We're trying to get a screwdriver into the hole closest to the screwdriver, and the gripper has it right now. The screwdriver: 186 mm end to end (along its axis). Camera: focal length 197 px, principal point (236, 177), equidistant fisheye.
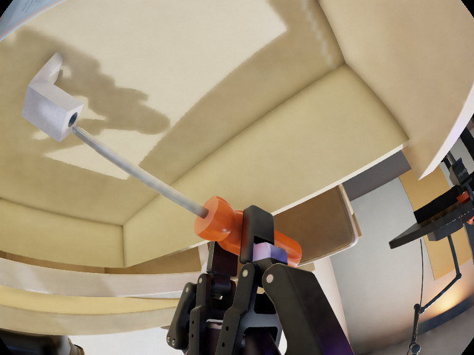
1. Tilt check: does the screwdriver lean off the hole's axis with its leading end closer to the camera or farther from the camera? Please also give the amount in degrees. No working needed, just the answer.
Farther, 4°

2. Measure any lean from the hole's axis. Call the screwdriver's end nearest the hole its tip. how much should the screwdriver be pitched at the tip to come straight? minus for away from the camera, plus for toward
+4°

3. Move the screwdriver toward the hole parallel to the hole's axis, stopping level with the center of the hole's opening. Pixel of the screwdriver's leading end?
(68, 124)

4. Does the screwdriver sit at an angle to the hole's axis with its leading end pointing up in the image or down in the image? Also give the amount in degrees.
Up, 4°

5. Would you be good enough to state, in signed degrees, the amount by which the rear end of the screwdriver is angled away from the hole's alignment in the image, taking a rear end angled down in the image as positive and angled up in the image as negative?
+4°

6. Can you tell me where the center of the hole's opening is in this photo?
(72, 119)

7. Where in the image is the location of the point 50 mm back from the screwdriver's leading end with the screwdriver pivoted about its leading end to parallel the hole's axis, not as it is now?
(139, 167)

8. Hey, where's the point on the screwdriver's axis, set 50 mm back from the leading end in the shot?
(136, 172)

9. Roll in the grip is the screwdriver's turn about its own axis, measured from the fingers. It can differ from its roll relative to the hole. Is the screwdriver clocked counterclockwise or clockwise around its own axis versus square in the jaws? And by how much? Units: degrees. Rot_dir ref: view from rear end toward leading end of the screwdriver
Can't tell exactly from this view: probably between 41° clockwise and 6° counterclockwise. A closer look or another angle would help.

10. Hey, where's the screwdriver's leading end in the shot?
(72, 127)

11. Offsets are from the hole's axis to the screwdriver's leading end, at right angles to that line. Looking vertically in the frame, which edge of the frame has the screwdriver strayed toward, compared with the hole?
The bottom edge

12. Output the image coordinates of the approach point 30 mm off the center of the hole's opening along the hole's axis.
(110, 143)

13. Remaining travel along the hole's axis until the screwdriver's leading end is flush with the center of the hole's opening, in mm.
3.4 mm

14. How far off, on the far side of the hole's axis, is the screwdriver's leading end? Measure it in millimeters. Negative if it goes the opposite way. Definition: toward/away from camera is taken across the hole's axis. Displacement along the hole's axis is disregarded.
-2.1

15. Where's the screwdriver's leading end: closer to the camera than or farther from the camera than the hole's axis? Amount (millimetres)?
Closer, 2.1 mm
